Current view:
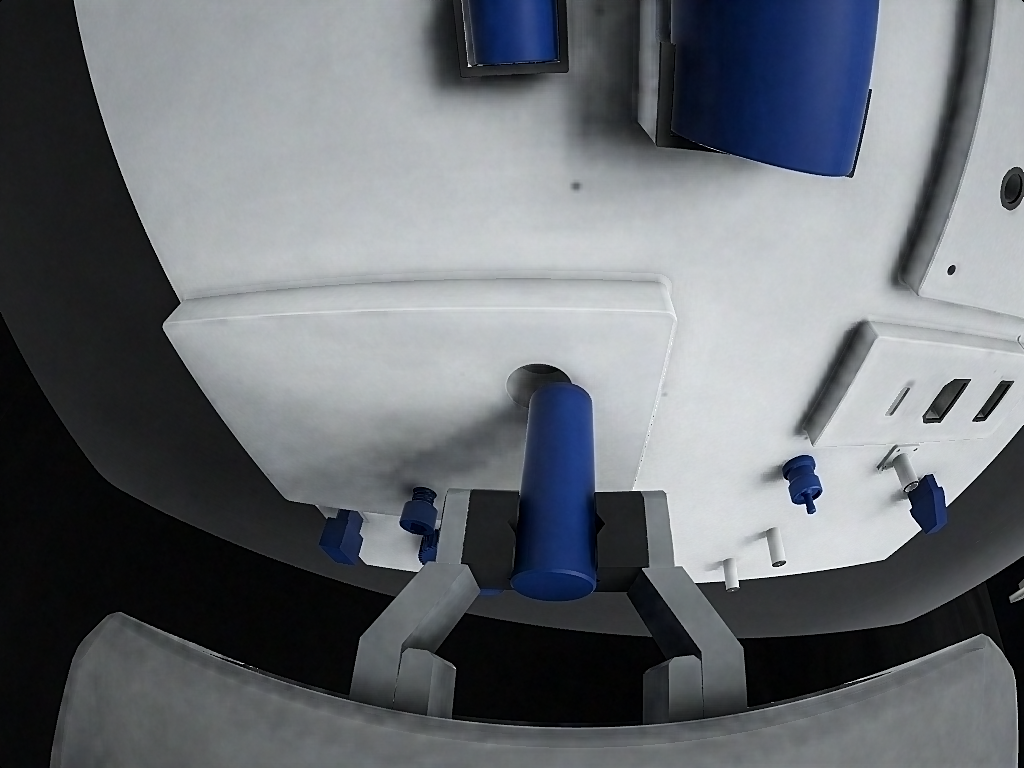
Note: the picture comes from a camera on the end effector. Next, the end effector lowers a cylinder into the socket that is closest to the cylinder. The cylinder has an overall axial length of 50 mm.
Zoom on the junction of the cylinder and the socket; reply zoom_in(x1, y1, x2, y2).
zoom_in(440, 290, 790, 640)
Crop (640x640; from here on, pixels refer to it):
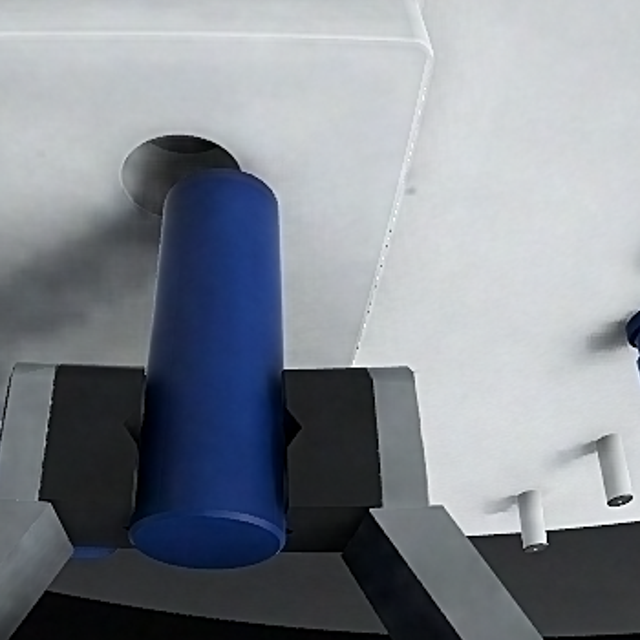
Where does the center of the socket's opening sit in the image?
(181, 179)
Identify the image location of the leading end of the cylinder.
(221, 208)
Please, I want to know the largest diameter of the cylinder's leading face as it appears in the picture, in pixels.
114 px
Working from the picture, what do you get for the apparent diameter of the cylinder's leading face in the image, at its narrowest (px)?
82 px
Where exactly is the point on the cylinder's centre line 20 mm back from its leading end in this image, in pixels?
(217, 320)
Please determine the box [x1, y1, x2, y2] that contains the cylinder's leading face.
[164, 165, 278, 247]
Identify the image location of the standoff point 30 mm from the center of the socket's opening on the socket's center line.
(166, 365)
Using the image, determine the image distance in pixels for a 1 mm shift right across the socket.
7.1
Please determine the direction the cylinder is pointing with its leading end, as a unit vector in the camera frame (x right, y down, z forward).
[0.10, -0.67, 0.74]
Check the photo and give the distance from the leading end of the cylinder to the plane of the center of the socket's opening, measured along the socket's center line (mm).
1.8 mm
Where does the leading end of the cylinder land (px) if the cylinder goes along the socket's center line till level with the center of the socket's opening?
(221, 199)
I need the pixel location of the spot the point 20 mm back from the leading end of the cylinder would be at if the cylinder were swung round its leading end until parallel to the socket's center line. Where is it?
(217, 326)
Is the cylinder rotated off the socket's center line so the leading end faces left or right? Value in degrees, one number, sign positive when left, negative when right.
0
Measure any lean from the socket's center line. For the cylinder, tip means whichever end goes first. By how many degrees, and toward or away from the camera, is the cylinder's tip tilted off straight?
4 degrees, away from the camera.
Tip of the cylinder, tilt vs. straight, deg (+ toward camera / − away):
-4°
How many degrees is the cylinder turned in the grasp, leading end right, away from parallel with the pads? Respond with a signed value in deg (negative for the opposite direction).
1
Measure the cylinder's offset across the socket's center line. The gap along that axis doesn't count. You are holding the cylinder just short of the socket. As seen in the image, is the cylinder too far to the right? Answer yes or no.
Yes
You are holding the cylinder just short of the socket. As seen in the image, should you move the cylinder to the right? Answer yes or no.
No
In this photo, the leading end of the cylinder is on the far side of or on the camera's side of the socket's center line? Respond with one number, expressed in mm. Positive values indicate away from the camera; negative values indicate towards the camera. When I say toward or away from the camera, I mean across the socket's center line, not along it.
3.6
